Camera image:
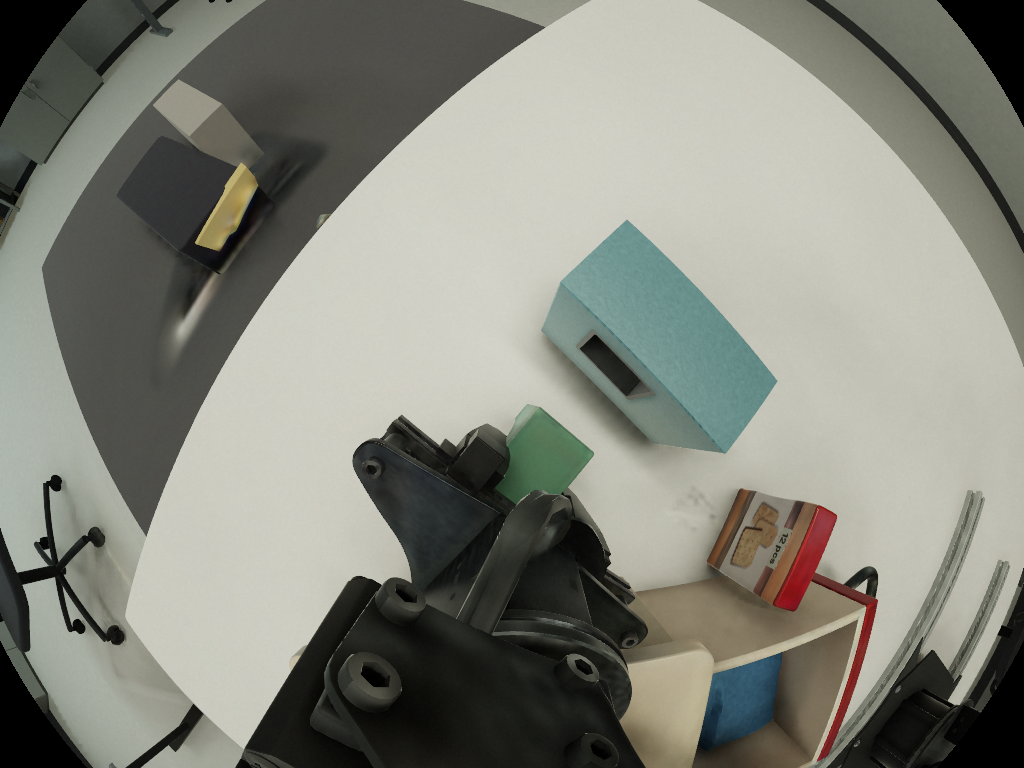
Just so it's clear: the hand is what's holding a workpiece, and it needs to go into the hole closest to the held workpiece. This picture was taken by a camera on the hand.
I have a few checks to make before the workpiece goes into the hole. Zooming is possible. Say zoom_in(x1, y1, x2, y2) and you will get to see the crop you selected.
zoom_in(480, 290, 720, 530)
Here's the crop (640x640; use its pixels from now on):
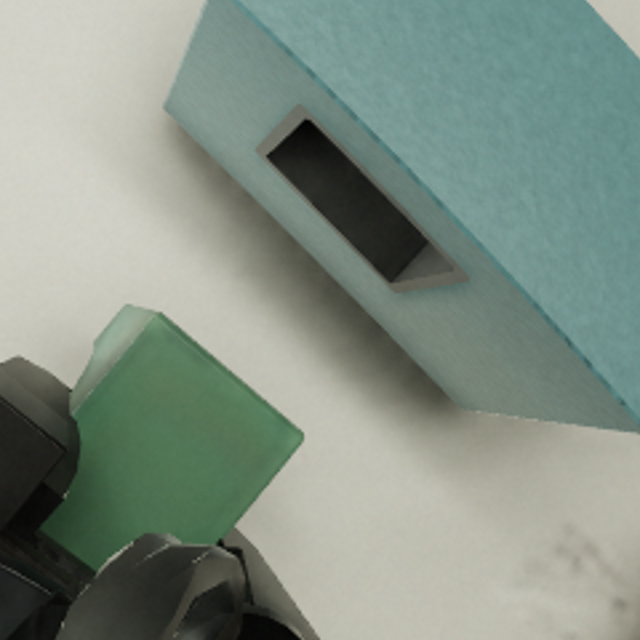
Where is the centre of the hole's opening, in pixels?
(353, 208)
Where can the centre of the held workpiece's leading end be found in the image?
(211, 364)
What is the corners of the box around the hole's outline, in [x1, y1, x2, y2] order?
[264, 117, 457, 284]
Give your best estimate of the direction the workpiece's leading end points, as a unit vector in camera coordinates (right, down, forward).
[0.64, -0.77, 0.08]
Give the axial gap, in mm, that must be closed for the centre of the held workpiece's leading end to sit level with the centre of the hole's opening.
35 mm
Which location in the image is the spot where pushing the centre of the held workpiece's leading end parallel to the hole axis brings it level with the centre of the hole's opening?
(361, 207)
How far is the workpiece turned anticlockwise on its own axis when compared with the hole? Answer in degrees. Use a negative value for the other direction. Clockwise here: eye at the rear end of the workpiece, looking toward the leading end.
-7
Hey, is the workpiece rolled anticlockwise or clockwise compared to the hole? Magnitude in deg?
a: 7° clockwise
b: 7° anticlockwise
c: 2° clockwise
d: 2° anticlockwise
a
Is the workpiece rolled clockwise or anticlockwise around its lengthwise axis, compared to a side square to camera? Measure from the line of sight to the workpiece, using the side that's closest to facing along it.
Clockwise
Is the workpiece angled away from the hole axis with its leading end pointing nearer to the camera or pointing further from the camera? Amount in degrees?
Nearer, 1°
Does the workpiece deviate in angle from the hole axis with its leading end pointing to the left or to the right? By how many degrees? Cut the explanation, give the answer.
Left, 5°
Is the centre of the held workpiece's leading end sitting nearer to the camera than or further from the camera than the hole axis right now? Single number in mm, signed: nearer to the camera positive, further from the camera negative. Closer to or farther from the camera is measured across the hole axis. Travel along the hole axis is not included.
4
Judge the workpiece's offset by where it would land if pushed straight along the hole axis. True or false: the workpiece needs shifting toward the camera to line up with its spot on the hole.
False
